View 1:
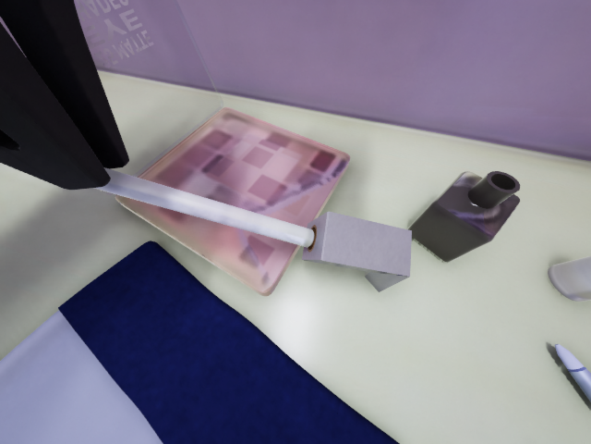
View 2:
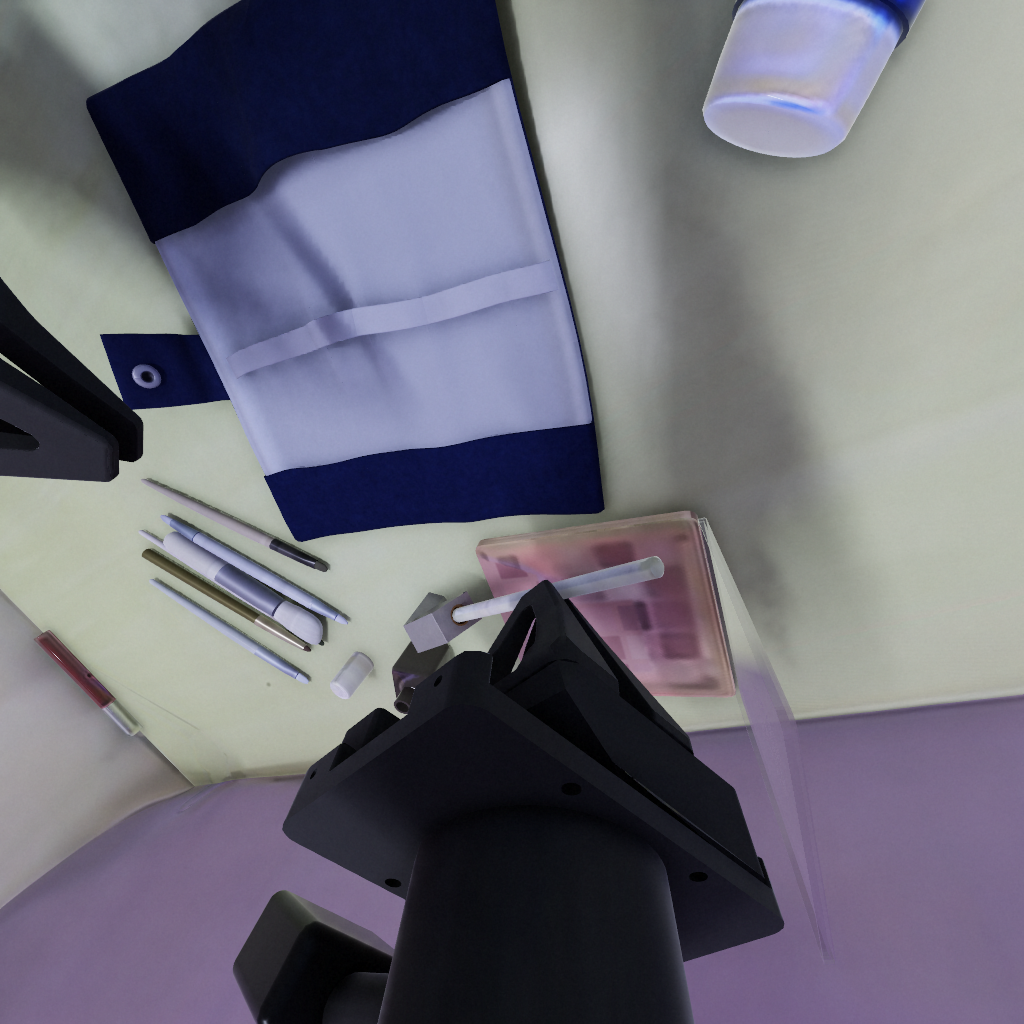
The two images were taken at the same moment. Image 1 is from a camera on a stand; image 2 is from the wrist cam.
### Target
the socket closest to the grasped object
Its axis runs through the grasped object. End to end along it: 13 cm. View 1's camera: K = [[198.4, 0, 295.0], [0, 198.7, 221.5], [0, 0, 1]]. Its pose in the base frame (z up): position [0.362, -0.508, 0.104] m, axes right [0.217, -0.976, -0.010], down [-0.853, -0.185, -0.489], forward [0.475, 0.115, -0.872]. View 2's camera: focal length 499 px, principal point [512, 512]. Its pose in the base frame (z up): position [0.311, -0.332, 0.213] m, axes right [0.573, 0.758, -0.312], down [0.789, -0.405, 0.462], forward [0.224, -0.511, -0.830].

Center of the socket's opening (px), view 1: [311, 238]
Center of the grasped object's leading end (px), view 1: [312, 239]
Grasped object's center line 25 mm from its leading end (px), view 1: [250, 221]
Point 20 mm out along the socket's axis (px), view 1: [263, 228]
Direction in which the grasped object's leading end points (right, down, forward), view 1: [0.94, 0.28, 0.20]
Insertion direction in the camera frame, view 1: [0.96, 0.21, 0.19]
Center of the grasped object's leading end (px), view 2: [457, 615]
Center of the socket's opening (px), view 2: [460, 614]
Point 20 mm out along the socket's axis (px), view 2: [480, 606]
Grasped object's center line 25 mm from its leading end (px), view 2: [483, 609]
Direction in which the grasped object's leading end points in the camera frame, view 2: [-0.58, 0.28, 0.77]
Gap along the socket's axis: 0 mm
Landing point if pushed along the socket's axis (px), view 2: [457, 615]
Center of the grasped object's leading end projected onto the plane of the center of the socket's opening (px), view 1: [312, 239]

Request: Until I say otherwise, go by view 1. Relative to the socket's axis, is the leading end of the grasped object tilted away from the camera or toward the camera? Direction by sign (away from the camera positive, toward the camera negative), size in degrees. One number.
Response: 1

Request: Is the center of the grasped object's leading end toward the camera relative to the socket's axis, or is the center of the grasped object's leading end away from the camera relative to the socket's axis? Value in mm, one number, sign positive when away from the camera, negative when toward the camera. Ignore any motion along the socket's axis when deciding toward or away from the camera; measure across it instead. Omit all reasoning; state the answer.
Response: -2

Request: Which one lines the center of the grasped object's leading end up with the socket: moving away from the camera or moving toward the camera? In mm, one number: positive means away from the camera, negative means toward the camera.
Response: 2

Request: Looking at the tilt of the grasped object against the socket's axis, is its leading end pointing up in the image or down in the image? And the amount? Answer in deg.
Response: 4° down

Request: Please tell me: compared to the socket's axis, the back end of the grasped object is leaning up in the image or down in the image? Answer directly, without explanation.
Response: Up
